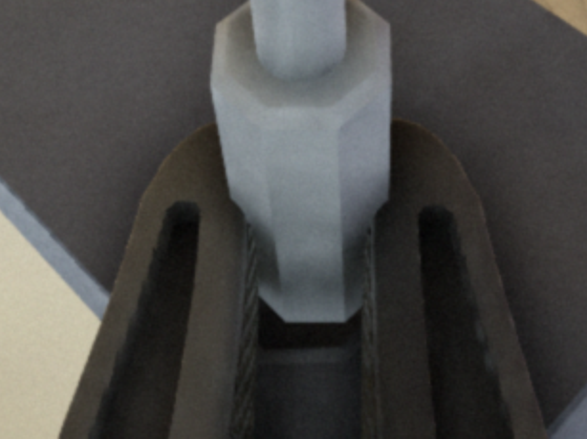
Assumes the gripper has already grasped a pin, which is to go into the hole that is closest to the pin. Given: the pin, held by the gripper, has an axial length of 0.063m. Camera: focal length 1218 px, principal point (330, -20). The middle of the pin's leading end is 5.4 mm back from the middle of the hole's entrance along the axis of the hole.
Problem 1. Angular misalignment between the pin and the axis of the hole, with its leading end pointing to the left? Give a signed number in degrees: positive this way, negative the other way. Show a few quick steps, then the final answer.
Leading end at (317, 261)
30 mm back along its center line: (302, 60)
If it were straight, that would be at (254, 69)
The difference has a component of 48.0 px to the right
At about 14.73 px/mm, that's 48.0 / 14.73 = 3.3 mm
Its tail end leans asin(3.3 / 30) = 6° that way, so its leading end points to the left
So: +6
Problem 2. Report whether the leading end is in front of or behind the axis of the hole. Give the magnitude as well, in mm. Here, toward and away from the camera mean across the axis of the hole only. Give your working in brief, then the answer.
Leading end at (317, 261), hole at (304, 261)
Gap along the axis ≈ 5.4 mm
Pushed straight in, it lands at (325, 287)
Its miss has a component of 31.8 px toward the viewer
Scale that way ≈ 10.06 px/mm
Offset = 31.8 / 10.06 = 3.2 mm
So: In front, 3.2 mm
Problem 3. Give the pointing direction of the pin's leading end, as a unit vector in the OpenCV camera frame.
[0.03, 0.63, 0.77]
